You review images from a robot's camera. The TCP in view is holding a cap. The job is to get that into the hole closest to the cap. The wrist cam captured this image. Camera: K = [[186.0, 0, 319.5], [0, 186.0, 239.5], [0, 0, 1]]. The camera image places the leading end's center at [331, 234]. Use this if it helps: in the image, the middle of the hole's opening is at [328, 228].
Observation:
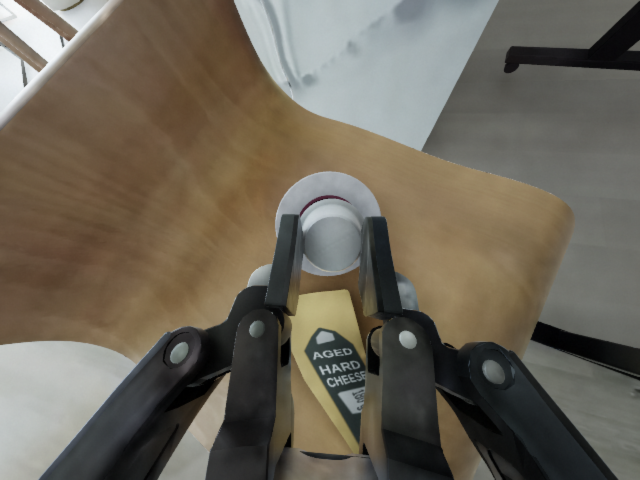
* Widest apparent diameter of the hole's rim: 59 px
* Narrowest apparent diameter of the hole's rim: 57 px
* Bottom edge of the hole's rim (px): [328, 255]
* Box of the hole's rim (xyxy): [299, 198, 357, 255]
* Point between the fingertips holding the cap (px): [332, 224]
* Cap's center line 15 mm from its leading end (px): [332, 240]
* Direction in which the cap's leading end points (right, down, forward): [0.03, -0.24, 0.97]
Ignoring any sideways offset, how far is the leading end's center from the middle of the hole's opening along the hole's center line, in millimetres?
Can't tell exactly when looking along the axis: about 13 to 26 mm. A look from the side would settle it.
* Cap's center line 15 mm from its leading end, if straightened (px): [334, 242]
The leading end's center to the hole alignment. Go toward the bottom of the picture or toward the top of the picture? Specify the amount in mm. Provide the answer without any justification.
1.7 mm down
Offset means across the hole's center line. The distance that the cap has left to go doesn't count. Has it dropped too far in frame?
No
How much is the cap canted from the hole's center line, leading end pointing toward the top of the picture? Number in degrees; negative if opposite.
-2
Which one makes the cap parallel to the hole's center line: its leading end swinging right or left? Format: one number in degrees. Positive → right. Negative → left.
-4
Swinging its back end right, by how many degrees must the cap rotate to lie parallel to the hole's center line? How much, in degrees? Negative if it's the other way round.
4
